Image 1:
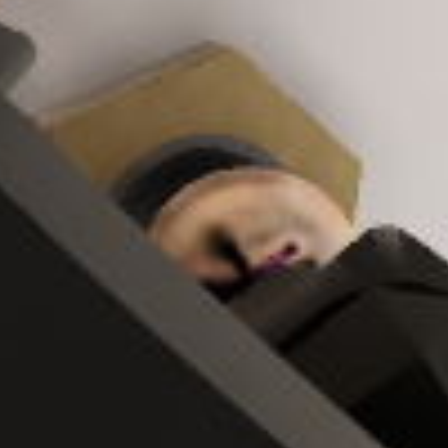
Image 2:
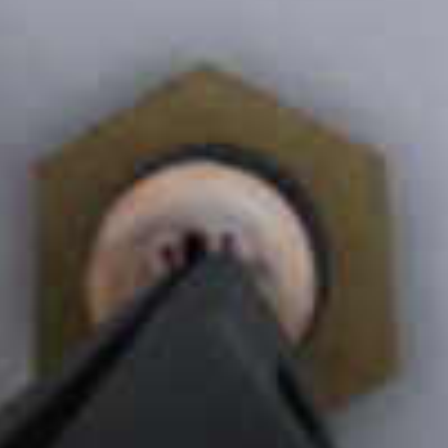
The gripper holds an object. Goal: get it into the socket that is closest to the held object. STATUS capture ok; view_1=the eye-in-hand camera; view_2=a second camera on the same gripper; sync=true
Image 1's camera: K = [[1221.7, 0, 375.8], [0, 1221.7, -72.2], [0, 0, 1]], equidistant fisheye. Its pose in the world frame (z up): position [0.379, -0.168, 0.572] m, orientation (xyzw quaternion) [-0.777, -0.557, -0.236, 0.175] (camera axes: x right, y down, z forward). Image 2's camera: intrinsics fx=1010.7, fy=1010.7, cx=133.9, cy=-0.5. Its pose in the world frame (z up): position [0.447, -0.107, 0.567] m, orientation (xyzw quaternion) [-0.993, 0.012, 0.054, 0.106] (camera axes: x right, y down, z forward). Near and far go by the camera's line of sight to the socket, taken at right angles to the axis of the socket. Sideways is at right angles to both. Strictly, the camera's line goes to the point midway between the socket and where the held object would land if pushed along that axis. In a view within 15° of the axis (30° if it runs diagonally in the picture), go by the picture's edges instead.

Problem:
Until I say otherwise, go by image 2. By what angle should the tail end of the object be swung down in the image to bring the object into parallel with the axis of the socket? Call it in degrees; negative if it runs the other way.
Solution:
-16
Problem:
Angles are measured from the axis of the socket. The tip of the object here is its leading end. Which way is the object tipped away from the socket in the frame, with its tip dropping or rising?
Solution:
rising
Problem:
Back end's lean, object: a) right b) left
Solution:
b
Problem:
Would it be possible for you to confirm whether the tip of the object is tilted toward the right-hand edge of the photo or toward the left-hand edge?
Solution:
It is tilted toward the right-hand edge.
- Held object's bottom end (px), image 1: (244, 265)
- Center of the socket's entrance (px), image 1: (203, 248)
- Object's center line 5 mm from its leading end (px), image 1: (251, 274)
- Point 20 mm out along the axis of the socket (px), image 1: (275, 282)
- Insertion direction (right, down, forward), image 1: [-0.56, 0.01, 0.83]
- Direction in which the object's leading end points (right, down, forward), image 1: [-0.29, 0.03, 0.96]
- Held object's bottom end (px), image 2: (206, 266)
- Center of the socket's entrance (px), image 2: (210, 264)
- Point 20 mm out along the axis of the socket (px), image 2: (203, 272)
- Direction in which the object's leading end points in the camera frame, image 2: [0.22, -0.07, 0.97]
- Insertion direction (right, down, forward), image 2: [0.11, 0.21, 0.97]
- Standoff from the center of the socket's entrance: 11.4 mm
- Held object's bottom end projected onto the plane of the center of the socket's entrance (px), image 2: (209, 262)
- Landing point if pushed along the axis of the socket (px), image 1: (205, 246)
